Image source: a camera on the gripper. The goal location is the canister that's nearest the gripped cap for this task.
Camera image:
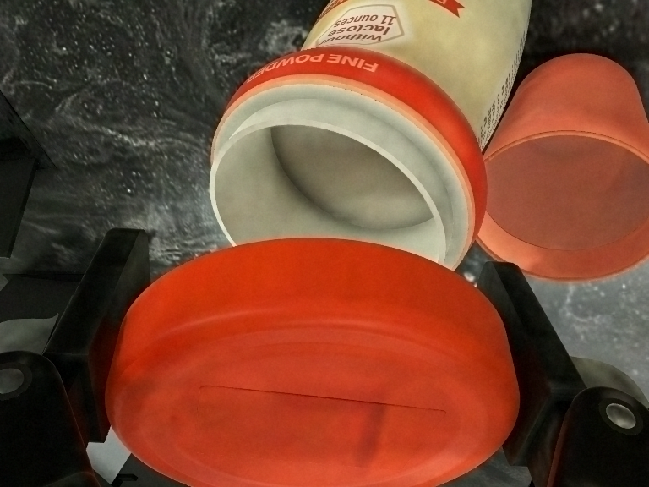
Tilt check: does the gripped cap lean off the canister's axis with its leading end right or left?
left
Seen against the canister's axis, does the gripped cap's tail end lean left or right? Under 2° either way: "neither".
right
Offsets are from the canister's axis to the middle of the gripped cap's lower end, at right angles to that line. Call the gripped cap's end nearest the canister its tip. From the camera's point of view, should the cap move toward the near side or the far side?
Toward the far side.
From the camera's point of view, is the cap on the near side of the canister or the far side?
The near side.
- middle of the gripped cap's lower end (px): (313, 369)
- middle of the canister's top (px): (320, 229)
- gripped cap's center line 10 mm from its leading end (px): (312, 417)
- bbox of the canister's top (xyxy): [211, 118, 446, 313]
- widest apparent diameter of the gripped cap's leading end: 386 px
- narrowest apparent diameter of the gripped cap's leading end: 215 px
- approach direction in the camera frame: [0.36, -0.67, 0.66]
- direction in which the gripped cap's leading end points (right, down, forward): [-0.01, -0.71, 0.70]
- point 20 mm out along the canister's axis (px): (289, 285)
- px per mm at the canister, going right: 3.9
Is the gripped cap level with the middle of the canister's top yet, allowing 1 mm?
no
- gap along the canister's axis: 40.4 mm
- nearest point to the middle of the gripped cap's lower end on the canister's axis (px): (250, 355)
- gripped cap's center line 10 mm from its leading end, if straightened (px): (293, 414)
